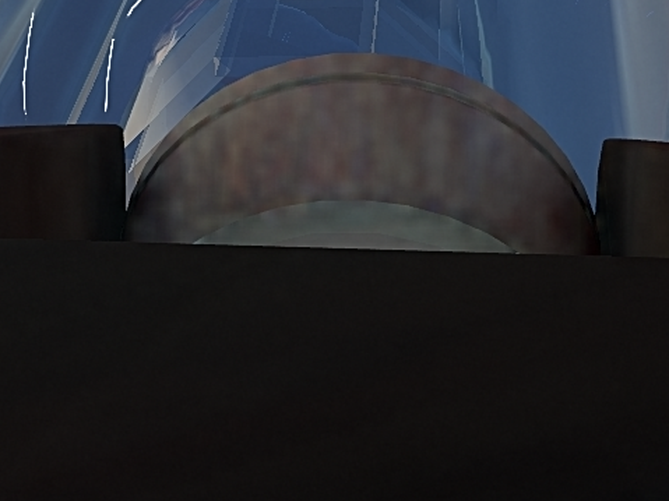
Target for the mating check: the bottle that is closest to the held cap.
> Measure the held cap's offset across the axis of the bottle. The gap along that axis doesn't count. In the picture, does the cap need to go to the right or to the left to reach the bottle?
It needs to go to the left.

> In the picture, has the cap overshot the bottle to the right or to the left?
It has overshot to the right.

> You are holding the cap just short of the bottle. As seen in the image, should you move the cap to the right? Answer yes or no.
No

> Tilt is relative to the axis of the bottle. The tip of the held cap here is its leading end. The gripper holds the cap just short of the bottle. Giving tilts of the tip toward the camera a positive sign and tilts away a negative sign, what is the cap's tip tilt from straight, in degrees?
+3.2°

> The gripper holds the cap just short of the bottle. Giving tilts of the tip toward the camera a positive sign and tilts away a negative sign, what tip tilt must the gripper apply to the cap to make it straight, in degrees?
-3.2°

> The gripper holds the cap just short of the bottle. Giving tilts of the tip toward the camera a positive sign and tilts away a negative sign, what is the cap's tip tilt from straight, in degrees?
+3.2°

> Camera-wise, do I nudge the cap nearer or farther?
nearer
